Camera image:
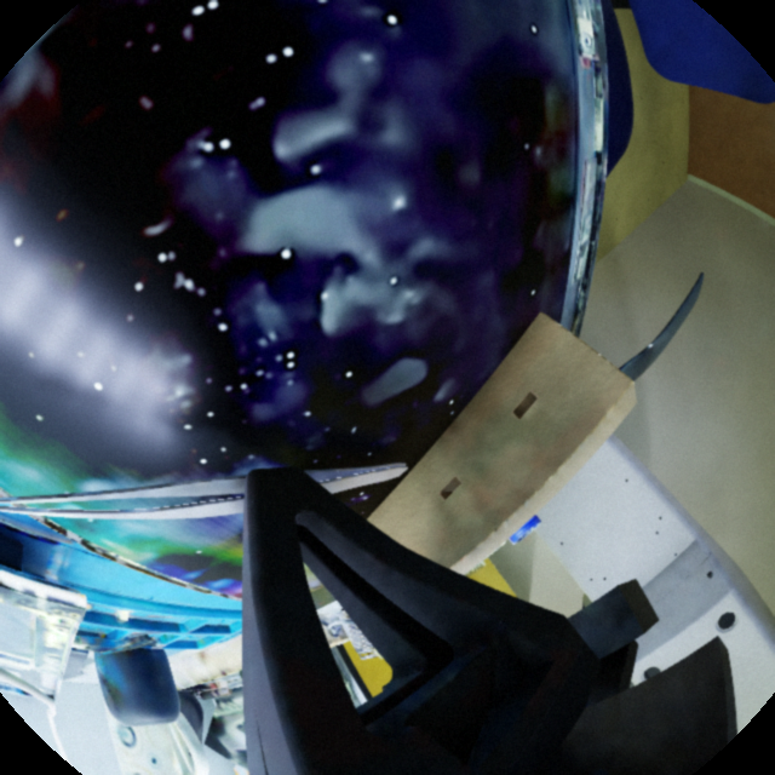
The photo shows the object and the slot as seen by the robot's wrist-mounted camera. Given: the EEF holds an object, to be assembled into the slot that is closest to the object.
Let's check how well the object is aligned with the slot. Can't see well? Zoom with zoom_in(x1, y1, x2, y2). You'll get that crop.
zoom_in(300, 370, 480, 550)
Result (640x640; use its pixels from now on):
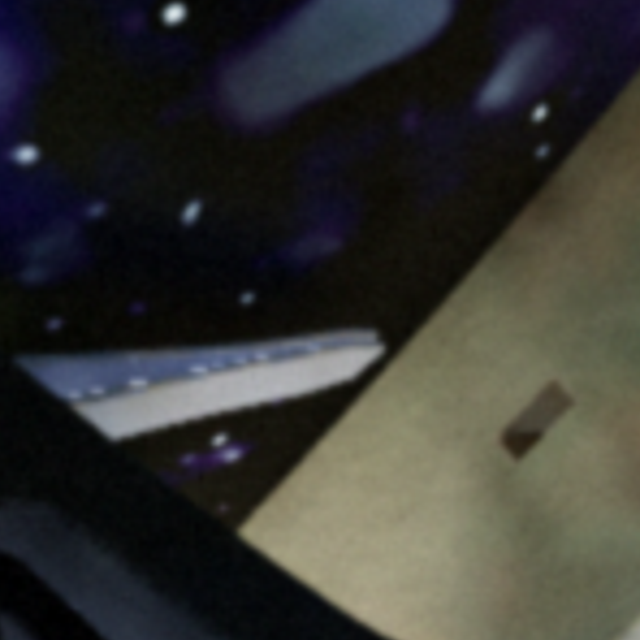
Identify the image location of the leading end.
(363, 354)
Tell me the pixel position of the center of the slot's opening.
(535, 420)
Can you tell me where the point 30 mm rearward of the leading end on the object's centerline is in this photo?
(129, 395)
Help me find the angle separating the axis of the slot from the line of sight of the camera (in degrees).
32°
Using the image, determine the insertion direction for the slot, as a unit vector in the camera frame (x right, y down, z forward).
[0.68, 0.21, 0.71]
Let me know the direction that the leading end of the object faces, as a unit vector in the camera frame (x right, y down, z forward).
[0.67, 0.06, 0.74]
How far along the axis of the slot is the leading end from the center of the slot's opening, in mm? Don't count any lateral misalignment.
16 mm
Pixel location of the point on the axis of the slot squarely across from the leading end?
(442, 423)
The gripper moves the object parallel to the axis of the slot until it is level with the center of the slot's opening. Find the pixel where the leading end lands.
(459, 358)
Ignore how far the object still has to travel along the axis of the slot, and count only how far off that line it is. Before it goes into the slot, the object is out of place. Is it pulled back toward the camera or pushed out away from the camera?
Pushed out
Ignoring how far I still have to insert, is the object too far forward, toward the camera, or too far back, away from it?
It's too far back.
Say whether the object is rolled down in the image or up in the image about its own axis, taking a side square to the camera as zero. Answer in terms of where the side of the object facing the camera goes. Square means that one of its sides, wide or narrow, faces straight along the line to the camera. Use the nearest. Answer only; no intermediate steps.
Up
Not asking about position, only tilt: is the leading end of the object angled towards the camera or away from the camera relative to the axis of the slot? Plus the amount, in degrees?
0°
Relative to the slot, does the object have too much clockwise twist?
Yes.
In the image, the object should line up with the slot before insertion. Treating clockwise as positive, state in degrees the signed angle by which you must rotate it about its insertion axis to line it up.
-8°
